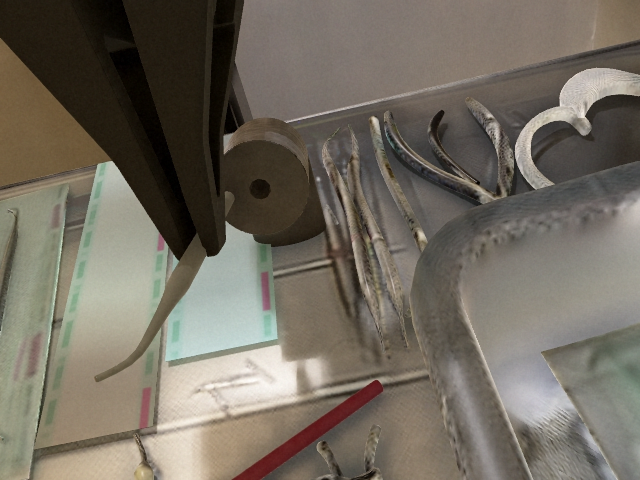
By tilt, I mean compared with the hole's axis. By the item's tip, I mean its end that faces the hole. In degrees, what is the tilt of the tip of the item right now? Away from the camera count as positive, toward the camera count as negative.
+4°

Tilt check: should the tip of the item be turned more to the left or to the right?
left

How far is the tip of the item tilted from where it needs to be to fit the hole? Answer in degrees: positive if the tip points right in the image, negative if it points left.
+2°

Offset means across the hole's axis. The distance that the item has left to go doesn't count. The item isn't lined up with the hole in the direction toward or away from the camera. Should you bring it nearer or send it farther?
Nearer

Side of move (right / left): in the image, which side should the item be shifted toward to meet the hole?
Right

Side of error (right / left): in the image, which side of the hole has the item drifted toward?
Left
